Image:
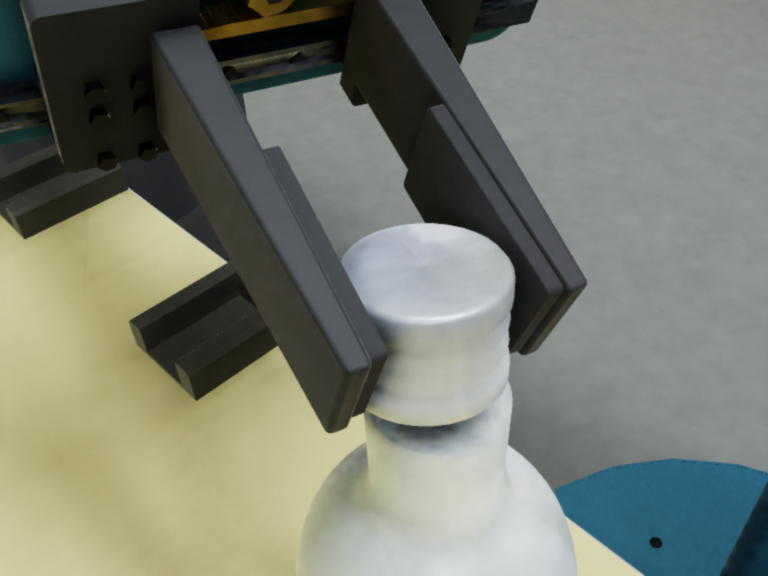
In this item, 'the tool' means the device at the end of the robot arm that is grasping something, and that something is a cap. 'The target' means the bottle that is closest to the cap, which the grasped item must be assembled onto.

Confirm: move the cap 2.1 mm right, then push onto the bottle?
Not yet. Swing the cap's back end 8° toward the camera, pivoting on its leading end. Then make that move, and slide it straight on.
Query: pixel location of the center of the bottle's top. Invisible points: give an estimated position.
(437, 395)
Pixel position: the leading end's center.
(425, 372)
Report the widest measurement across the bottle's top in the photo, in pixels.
150 px
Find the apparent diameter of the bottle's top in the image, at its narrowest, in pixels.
116 px
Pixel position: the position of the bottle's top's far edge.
(436, 340)
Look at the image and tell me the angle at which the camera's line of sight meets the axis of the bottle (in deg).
40°
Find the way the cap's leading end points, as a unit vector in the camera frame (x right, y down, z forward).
[0.04, 0.83, 0.56]
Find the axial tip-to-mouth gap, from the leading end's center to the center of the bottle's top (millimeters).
6.6 mm
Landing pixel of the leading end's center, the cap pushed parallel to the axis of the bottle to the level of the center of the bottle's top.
(425, 396)
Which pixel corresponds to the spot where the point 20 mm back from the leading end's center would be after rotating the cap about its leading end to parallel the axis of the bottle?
(424, 288)
